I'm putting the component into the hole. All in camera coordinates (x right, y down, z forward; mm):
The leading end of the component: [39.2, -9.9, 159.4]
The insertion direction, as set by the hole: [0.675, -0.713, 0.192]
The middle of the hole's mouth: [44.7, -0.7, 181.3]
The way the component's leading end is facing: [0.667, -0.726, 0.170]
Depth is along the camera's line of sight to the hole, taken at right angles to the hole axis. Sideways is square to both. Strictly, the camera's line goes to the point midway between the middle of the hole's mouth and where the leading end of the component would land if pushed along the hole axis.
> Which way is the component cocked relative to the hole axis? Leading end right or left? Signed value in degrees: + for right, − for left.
-1
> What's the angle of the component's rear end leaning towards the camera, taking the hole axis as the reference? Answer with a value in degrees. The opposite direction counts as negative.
-1
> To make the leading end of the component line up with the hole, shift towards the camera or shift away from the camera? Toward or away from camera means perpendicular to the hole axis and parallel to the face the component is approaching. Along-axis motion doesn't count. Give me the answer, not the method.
away
